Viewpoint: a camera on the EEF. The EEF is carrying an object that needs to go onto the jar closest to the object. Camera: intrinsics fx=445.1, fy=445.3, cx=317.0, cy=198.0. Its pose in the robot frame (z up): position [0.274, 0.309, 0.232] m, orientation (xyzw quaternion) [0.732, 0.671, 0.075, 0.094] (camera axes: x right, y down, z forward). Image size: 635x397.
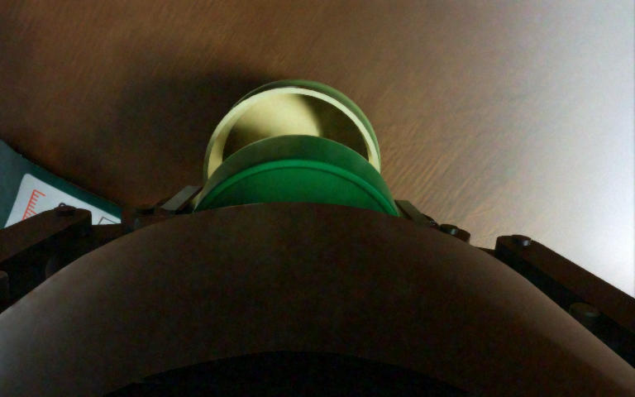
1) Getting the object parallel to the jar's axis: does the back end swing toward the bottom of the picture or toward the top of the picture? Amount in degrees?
up, 9.1°
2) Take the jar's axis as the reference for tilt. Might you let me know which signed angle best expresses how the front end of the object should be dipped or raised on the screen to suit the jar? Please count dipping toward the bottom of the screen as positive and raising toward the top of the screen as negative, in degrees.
+9.1°
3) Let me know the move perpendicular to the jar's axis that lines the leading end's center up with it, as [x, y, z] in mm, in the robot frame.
[-17.2, -0.8, 0.0]
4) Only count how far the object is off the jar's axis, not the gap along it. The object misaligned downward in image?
Yes
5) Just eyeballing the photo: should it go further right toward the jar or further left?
It should go further left.
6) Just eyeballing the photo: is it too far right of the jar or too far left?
It's too far right.
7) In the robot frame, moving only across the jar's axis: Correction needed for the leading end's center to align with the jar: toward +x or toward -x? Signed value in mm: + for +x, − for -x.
-17.2
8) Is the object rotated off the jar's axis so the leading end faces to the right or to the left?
left
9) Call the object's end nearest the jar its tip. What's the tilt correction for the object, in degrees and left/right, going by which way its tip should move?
2.4° right
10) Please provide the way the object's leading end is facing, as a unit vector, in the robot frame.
[-0.16, -0.03, -0.99]
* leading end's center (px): (297, 232)
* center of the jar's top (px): (291, 179)
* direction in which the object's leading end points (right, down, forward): [-0.03, -0.39, 0.92]
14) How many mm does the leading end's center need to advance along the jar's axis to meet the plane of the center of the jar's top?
Can't tell exactly from nearly end-on: about 0 to 15 mm. A side view would settle it.
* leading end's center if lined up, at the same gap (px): (289, 183)
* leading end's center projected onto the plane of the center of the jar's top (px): (298, 225)
